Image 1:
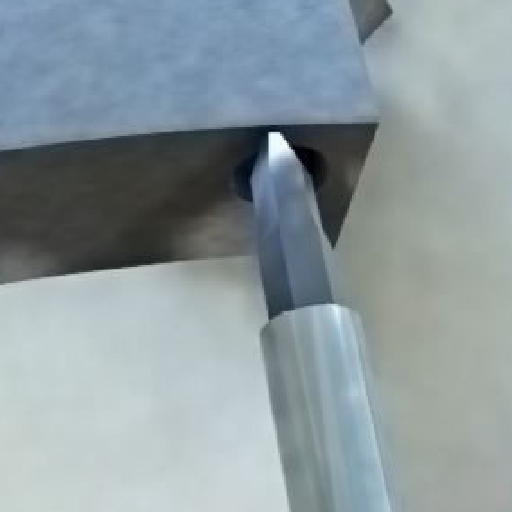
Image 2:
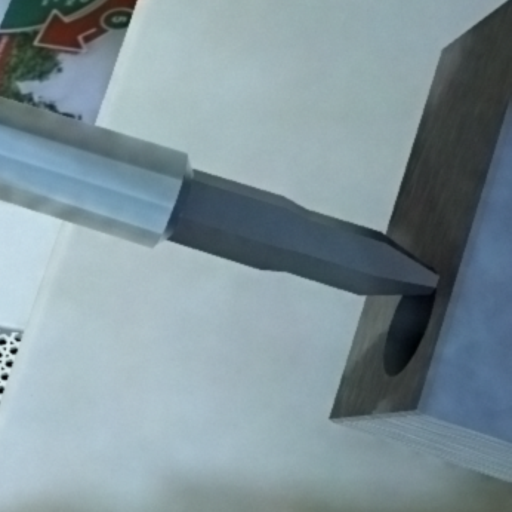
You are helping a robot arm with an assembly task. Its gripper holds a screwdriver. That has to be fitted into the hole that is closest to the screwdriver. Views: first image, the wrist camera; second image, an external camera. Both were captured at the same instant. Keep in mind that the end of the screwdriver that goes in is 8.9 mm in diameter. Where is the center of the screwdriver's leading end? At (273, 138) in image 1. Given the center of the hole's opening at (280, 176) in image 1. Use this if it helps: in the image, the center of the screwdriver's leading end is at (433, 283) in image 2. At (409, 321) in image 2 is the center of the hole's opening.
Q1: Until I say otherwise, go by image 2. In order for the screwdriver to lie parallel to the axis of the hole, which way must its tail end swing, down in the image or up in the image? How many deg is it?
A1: 0°
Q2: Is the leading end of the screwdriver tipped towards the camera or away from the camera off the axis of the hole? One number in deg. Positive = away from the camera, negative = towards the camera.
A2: 0
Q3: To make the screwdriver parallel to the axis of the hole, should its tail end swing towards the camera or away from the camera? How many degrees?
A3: 0°
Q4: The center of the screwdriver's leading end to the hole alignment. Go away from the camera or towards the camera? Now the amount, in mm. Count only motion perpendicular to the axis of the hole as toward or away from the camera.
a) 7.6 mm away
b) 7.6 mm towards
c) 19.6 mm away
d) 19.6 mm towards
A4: a
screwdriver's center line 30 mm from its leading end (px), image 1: (326, 416)
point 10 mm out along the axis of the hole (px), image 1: (295, 254)
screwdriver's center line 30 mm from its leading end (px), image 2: (73, 170)
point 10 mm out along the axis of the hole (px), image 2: (291, 284)
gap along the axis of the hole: 1.4 mm
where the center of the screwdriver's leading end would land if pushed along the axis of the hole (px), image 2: (451, 288)
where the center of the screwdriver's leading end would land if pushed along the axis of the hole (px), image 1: (271, 128)
